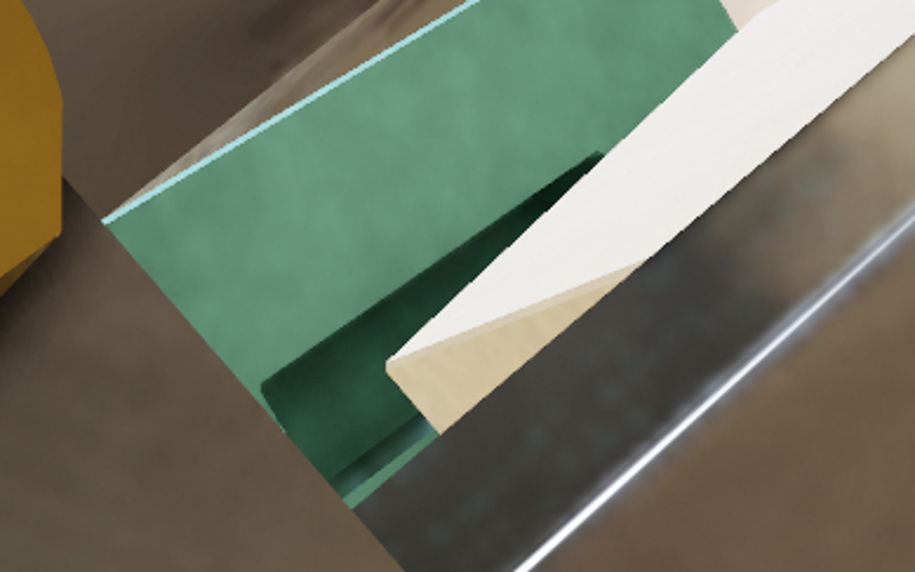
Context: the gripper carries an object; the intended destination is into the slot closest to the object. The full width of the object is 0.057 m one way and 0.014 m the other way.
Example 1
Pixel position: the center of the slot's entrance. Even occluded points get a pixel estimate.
(474, 316)
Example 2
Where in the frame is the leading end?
(623, 234)
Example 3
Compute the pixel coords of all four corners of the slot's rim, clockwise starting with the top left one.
(256, 385), (600, 148), (664, 255), (331, 507)
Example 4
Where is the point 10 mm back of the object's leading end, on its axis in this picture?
(668, 215)
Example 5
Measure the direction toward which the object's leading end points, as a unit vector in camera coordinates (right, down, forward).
[-0.34, 0.18, 0.92]
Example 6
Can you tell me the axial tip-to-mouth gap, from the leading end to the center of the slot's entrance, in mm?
33 mm
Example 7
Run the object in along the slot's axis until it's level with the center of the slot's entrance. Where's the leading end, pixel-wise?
(440, 314)
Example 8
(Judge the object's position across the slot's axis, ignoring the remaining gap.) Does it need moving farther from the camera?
Yes.
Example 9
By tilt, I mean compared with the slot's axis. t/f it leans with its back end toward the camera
true
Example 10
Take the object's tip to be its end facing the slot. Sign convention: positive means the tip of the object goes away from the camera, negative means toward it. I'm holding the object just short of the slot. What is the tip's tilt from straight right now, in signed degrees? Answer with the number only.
14
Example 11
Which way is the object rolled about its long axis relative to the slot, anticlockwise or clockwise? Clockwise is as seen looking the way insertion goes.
Anticlockwise
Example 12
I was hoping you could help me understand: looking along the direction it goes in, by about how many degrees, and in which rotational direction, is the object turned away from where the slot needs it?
9° counterclockwise
